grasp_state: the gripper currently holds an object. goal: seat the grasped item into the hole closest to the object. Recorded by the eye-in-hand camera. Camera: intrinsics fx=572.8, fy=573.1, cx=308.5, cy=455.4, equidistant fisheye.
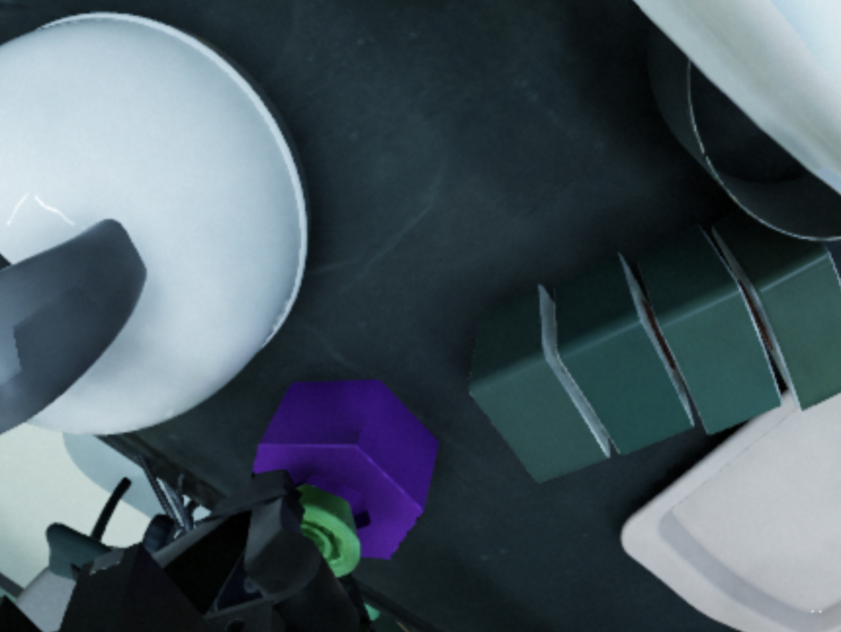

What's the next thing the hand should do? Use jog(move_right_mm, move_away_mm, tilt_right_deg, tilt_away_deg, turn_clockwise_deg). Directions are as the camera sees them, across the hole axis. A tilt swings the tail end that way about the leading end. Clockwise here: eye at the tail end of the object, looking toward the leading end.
jog(2.5, 2.7, 1, 5, 0)
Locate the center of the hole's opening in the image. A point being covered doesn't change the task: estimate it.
x=328, y=506
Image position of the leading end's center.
x=317, y=514
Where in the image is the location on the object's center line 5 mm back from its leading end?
x=312, y=525
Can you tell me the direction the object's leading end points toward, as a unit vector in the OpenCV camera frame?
[0.30, -0.63, 0.71]
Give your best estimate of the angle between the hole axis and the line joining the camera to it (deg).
54°
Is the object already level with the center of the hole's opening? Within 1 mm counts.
No
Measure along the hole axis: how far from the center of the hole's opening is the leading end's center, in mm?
6.4 mm
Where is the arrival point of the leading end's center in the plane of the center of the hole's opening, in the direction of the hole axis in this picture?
x=323, y=499
